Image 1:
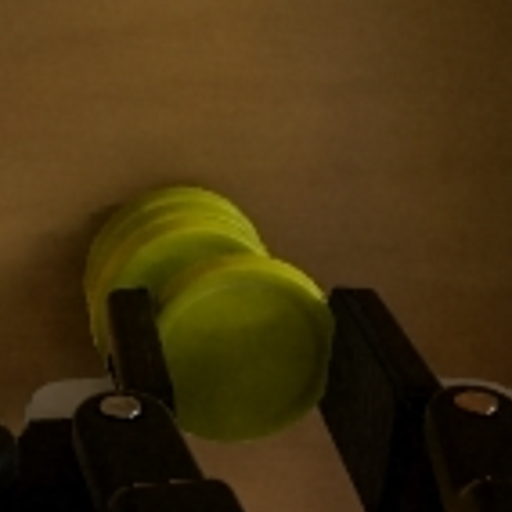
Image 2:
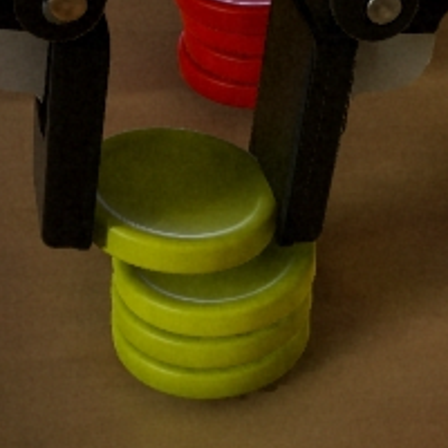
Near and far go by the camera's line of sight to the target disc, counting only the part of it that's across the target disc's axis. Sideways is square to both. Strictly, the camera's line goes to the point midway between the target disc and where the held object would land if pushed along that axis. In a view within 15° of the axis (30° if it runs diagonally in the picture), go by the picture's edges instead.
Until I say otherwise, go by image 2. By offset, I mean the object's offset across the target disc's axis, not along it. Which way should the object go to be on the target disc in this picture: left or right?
right
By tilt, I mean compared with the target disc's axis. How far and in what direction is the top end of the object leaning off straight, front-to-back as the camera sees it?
2° away from the camera
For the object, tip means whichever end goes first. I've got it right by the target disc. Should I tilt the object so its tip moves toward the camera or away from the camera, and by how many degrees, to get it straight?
Tip away from the camera, 2°
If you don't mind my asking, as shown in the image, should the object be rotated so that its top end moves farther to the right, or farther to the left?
Its top end should move 10° farther to the left.
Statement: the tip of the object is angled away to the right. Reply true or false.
false
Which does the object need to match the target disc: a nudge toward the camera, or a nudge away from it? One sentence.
It needs a nudge toward the camera.
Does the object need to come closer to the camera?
Yes.
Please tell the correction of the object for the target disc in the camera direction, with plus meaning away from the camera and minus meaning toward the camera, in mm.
-1.3 mm
